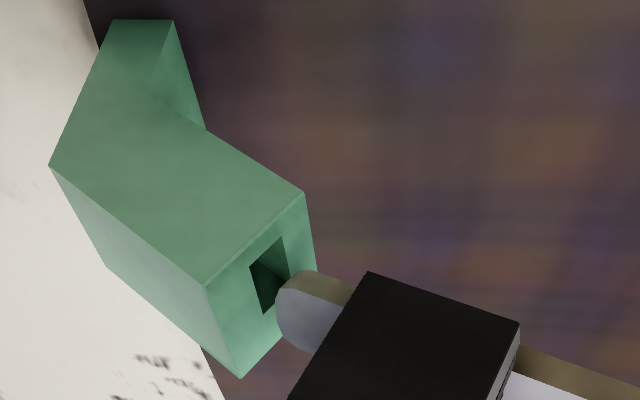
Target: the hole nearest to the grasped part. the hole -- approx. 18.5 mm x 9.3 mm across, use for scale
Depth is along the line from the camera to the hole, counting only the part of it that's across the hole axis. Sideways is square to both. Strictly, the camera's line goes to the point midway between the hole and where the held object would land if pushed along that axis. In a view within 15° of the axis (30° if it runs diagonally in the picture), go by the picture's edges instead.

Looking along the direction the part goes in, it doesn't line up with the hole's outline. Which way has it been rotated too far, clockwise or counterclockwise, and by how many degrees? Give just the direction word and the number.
clockwise 17

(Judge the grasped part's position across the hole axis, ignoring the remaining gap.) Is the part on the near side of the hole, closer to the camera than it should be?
No

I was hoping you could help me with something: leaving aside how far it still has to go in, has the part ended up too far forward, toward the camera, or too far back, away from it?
back

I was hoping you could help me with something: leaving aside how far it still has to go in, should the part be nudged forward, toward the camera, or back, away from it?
forward

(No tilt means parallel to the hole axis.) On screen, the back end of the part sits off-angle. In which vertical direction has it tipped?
Up

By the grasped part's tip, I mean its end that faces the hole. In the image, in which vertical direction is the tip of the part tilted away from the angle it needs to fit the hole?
Down

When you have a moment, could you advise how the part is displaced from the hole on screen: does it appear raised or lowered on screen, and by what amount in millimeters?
Lowered, 2.6 mm

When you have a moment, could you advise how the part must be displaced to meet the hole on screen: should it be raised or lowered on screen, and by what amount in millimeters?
Raised, 2.6 mm
